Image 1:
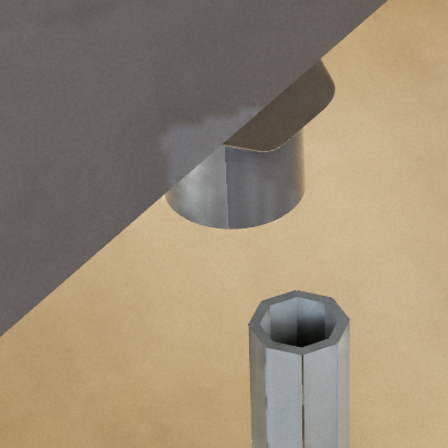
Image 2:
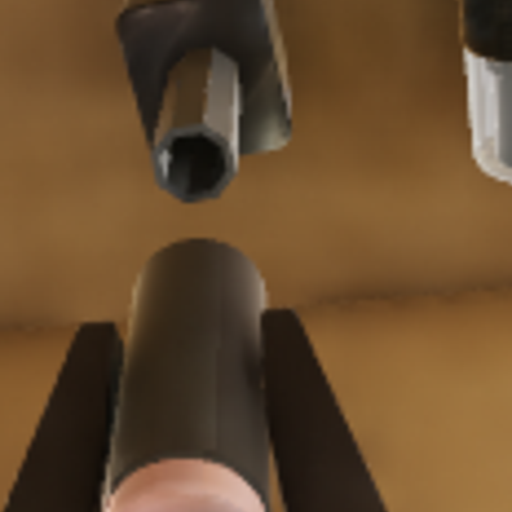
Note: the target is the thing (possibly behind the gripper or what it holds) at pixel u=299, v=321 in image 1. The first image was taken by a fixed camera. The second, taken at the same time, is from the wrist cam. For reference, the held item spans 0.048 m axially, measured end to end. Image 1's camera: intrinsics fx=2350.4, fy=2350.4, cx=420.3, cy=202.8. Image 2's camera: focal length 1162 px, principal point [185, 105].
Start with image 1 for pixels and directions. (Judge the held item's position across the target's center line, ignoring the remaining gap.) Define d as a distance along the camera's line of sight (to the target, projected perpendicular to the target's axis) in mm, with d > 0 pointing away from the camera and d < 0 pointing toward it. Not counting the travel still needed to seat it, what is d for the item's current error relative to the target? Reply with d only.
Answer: -4.1
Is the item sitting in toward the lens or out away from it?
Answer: in
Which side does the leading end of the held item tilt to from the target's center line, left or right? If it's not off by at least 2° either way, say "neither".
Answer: neither
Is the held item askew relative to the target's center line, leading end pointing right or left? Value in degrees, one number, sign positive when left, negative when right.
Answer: -1
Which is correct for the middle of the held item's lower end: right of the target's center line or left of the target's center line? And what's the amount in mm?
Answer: Left, 7.5 mm
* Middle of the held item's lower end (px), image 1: [234, 184]
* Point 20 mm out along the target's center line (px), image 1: [297, 196]
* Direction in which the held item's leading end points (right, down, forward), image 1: [-0.01, 0.79, 0.62]
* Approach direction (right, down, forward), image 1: [-0.02, 0.80, 0.60]
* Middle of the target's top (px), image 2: [193, 164]
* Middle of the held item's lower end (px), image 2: [199, 297]
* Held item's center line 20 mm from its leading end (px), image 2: [194, 385]
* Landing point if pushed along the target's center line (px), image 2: [207, 215]
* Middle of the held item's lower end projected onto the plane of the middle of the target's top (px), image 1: [239, 344]
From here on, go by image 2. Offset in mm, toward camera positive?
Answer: -8.1 mm
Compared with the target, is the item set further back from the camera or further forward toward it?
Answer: Further back
